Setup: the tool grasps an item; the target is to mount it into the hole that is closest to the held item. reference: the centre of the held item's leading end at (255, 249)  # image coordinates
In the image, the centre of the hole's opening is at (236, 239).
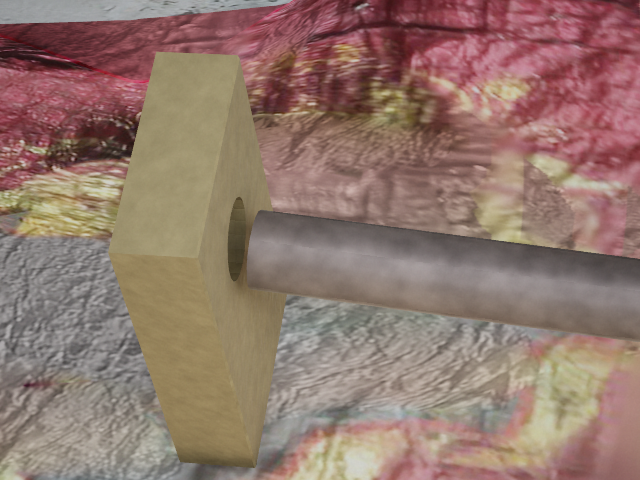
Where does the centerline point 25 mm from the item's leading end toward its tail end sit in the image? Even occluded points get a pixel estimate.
(344, 261)

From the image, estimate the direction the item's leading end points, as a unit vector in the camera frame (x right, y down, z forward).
[-0.98, -0.13, 0.16]

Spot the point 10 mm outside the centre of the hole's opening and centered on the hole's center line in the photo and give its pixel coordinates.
(272, 241)

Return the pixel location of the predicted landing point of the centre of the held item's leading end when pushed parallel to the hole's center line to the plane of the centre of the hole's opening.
(237, 248)

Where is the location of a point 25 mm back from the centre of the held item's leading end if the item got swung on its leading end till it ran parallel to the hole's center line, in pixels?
(344, 254)

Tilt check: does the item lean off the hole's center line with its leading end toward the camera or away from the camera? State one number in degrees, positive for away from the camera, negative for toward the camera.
-1

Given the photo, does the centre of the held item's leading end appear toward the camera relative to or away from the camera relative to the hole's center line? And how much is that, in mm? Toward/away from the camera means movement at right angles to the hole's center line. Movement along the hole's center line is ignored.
1.7 mm away
